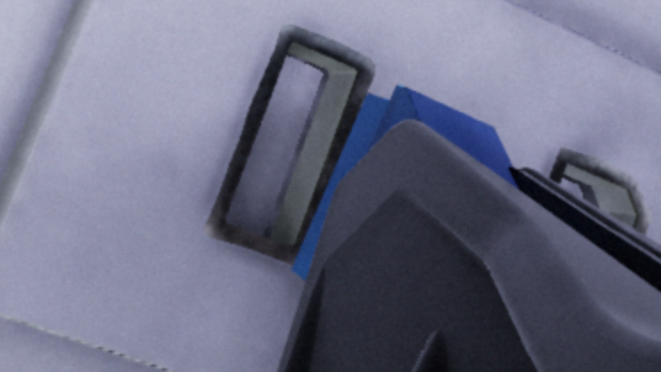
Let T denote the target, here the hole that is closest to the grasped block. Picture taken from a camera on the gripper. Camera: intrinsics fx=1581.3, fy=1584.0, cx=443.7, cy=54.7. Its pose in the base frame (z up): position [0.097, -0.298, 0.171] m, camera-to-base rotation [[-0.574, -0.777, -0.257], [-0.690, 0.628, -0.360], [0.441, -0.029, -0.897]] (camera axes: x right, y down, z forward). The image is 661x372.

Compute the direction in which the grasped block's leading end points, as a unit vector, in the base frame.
[0.05, -0.12, -0.99]

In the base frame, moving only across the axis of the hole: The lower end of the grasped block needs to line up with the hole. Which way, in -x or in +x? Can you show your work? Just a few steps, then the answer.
Move down in the image ≈ -4.3 mm, along [-0.70, 0.71, 0.00]
Move away from the camera ≈ -1.2 mm, along [-0.71, -0.70, 0.00]
x: -4.3 × -0.7 + -1.2 × -0.71 = 3.9 mm
=> +x

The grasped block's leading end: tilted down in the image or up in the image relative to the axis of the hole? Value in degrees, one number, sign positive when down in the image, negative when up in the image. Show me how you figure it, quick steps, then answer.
Leading end at [359, 193]
10 mm back along its center line: [395, 212]
If it were straight, that would be at [402, 198]
The difference has a component of 13.9 px down in the image
At about 11.21 px/mm, that's 13.9 / 11.21 = 1.2 mm
Its tail end leans asin(1.2 / 10) = 7° that way, so its leading end points up in the image
=> -7

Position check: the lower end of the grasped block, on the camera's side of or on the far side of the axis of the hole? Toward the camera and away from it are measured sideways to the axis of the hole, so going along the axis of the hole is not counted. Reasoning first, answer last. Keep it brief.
Leading end at [359, 193], hole at [293, 144]
Gap along the axis ≈ 15.6 mm
Pushed straight in, it lands at [300, 186]
Its miss has a component of 10.7 px away from the camera
Scale that way ≈ 8.99 px/mm
Offset = 10.7 / 8.99 = 1.2 mm
=> Far side

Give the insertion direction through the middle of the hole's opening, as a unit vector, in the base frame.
[0.00, 0.00, -1.00]

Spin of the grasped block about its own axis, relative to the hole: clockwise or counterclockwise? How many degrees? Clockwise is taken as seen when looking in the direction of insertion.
Clockwise, 1 deg
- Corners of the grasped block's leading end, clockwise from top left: [367, 92], [425, 118], [350, 293], [290, 270]
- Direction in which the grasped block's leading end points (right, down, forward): [-0.38, -0.09, 0.92]
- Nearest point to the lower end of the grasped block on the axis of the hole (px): [351, 147]
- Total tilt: 8 deg
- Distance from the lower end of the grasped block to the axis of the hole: 4.4 mm
